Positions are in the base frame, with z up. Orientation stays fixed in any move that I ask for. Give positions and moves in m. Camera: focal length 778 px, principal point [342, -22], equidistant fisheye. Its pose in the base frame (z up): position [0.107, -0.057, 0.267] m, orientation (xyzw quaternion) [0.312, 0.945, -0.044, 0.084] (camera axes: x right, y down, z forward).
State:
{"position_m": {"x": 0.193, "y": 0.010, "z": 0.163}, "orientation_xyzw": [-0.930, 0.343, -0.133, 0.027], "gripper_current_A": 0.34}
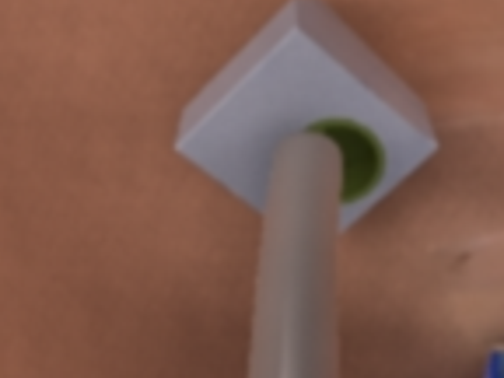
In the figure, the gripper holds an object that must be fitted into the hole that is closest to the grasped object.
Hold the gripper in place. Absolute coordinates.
{"x": 0.193, "y": 0.010, "z": 0.163}
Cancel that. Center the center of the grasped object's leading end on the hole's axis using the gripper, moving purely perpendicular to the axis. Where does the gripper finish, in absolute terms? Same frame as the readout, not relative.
{"x": 0.192, "y": 0.020, "z": 0.158}
